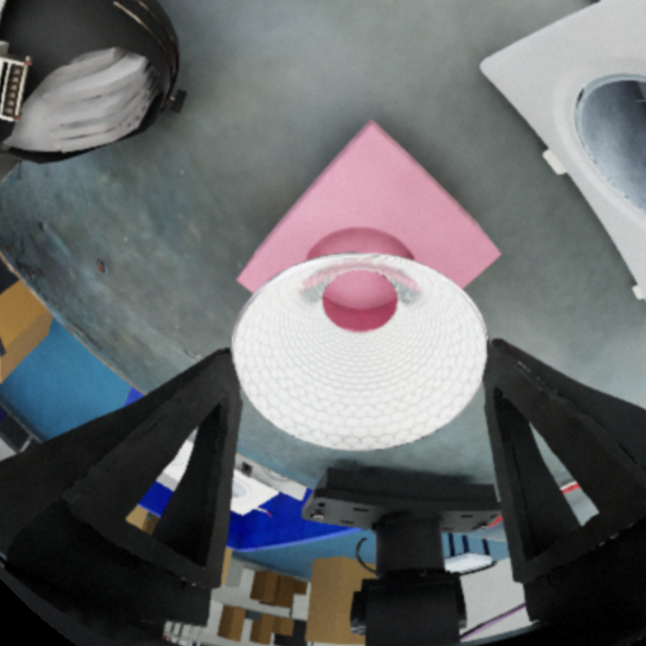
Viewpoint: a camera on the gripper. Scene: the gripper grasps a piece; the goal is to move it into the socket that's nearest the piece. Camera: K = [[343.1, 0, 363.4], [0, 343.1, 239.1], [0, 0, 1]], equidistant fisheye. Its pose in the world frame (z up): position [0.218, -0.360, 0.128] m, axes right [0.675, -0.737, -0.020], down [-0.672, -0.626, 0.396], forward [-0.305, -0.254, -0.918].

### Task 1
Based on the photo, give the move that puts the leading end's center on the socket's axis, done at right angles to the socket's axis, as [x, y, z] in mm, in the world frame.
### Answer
[-5.5, -3.9, 0.0]

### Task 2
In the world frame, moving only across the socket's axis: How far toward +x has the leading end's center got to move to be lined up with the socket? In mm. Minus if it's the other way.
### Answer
-5.5

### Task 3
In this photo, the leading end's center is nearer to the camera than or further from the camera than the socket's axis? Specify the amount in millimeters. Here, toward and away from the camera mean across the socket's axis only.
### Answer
nearer, 6.7 mm

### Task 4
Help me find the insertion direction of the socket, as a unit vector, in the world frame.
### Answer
[0.00, 0.00, -1.00]

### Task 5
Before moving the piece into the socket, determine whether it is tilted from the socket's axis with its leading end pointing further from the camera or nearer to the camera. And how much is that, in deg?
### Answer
further, 4°

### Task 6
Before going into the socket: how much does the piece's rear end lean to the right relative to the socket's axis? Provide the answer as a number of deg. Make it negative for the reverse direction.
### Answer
2

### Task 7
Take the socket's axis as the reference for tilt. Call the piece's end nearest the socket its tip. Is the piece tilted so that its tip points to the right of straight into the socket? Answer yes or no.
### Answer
no
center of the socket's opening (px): (359, 283)
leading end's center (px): (359, 302)
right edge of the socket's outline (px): (419, 286)
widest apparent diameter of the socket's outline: 119 px
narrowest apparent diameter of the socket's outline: 103 px
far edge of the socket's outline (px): (357, 330)
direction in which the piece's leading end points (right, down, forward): [-0.01, -0.34, 0.94]
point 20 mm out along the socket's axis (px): (358, 308)
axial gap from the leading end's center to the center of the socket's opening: 25.3 mm
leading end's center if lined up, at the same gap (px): (357, 316)
